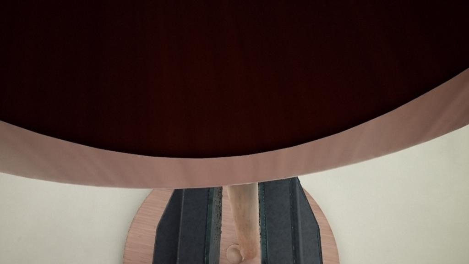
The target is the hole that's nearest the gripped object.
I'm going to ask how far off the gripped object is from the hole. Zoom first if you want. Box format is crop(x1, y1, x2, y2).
crop(190, 164, 290, 264)
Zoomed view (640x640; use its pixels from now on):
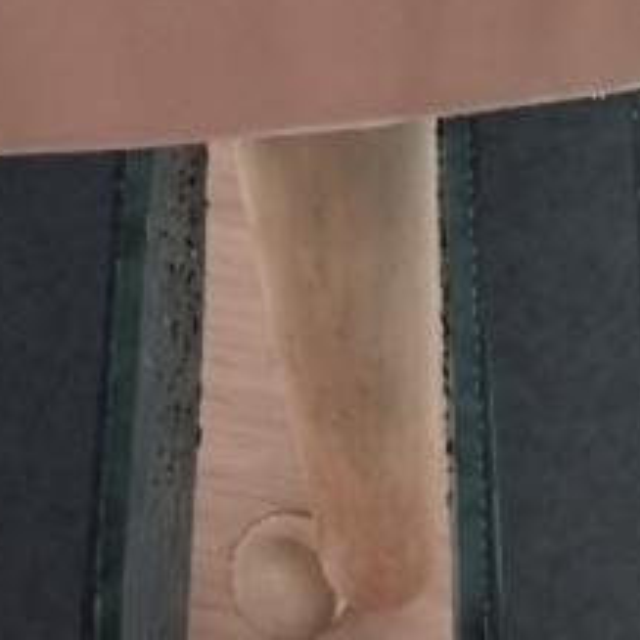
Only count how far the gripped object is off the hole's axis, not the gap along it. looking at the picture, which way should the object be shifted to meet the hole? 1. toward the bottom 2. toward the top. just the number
1
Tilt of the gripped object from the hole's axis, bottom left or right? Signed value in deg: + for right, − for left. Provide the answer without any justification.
12
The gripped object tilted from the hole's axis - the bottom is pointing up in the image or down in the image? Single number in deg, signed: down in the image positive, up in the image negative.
-3
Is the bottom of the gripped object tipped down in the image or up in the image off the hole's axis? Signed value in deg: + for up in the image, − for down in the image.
3
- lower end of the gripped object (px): [378, 552]
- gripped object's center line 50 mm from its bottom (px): [366, 433]
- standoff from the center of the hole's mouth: 0.0059 m
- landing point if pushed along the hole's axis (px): [368, 566]
